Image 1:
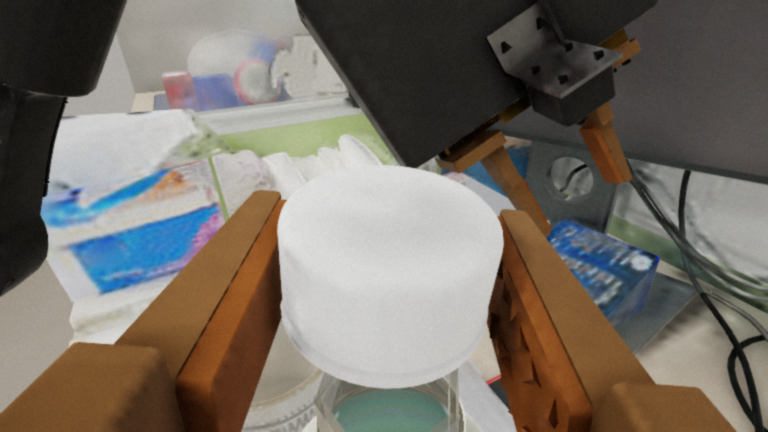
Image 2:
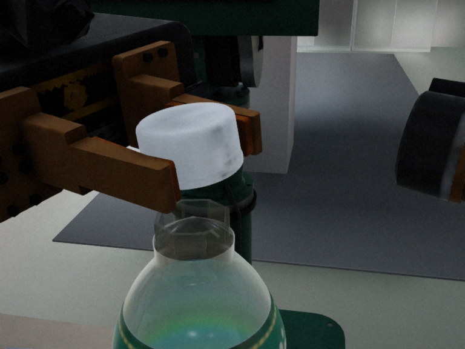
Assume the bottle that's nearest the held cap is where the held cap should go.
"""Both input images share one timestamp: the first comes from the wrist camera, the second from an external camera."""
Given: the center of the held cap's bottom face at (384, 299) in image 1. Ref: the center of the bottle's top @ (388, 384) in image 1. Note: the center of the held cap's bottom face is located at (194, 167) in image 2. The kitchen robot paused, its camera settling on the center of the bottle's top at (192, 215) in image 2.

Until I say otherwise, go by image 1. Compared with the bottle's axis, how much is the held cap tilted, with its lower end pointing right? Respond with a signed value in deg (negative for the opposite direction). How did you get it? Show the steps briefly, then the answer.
Lower end at (384, 299)
10 mm back along its center line: (388, 247)
If it were straight, that would be at (382, 243)
The difference has a component of 6.6 px right
At about 7.17 px/mm, that's 6.6 / 7.17 = 0.9 mm
Its rear end leans asin(0.9 / 10) = 5° that way, so its lower end points left
Final answer: -5
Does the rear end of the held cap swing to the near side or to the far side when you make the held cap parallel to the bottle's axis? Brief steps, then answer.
Lower end at (384, 299)
10 mm back along its center line: (388, 247)
If it were straight, that would be at (382, 243)
The difference has a component of 3.3 px to the near side
At about 3.91 px/mm, that's 3.3 / 3.91 = 0.8 mm
Its rear end leans asin(0.8 / 10) = 5° that way, so its lower end points to the far side
Final answer: far side
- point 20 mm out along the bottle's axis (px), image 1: (385, 291)
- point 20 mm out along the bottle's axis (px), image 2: (189, 157)
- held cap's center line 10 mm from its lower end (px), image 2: (188, 136)
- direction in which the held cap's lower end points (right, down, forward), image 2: [0.14, 0.89, 0.43]
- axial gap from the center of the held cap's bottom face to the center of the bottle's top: 17.2 mm
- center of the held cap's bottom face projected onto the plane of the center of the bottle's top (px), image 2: (196, 216)
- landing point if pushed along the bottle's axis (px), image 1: (387, 376)
